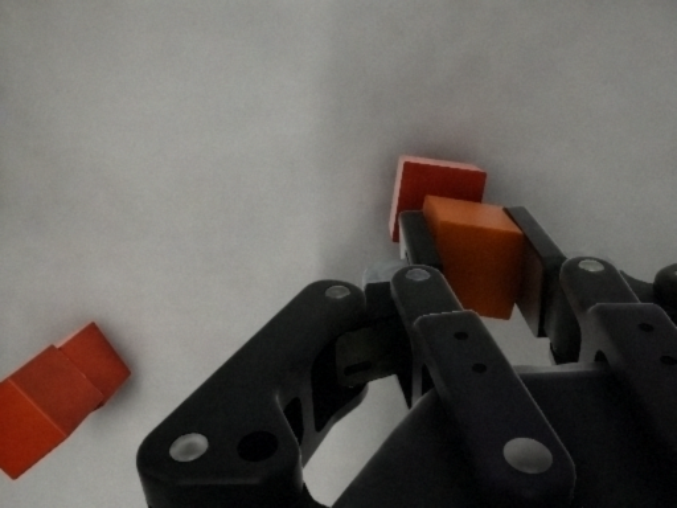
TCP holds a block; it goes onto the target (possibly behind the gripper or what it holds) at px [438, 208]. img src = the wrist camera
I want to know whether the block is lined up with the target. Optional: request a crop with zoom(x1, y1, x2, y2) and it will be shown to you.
zoom(300, 100, 550, 350)
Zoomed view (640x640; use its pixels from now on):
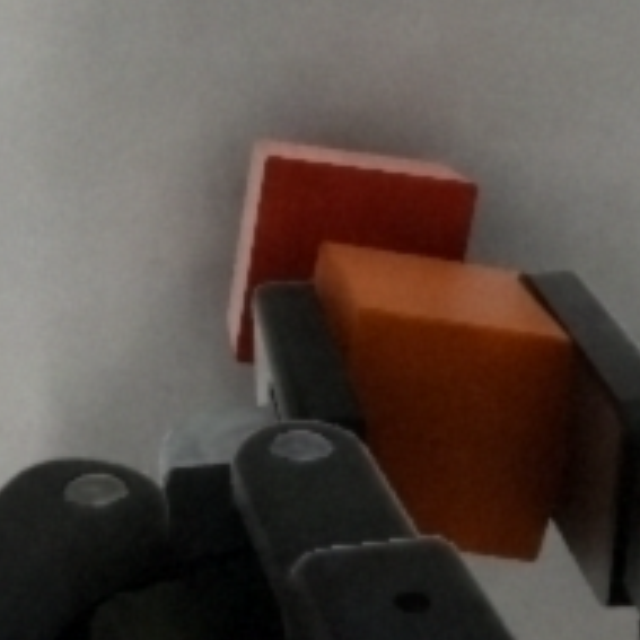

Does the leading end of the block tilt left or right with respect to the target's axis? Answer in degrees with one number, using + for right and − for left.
-3

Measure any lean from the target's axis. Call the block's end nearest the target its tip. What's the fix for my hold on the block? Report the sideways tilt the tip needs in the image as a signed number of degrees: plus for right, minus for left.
3°

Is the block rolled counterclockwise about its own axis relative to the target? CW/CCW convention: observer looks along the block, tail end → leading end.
no

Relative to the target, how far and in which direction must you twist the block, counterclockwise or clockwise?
Twist it 2° counterclockwise.

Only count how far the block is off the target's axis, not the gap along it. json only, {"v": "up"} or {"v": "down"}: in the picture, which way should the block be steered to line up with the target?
{"v": "up"}

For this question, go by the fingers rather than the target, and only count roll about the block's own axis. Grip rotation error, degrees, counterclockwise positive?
-12°

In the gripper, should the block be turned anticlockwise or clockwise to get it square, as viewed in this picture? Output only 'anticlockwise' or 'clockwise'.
anticlockwise

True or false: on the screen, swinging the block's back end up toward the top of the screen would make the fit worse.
False

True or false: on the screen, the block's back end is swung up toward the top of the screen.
False

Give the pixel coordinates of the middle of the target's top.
[355, 275]

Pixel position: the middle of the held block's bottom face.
[402, 356]

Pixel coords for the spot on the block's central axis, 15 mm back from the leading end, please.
[428, 403]

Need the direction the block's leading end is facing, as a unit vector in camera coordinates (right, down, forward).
[0.00, -0.37, 0.93]

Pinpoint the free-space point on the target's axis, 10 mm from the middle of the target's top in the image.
[366, 290]

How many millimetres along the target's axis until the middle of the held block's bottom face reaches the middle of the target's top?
Unclear when looking along the axis: probably 0 to 11 mm. A look from the side would settle it.

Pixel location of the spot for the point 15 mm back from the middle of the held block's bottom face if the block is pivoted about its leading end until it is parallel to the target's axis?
[423, 387]

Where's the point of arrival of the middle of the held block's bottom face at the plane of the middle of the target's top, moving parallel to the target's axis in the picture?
[398, 350]
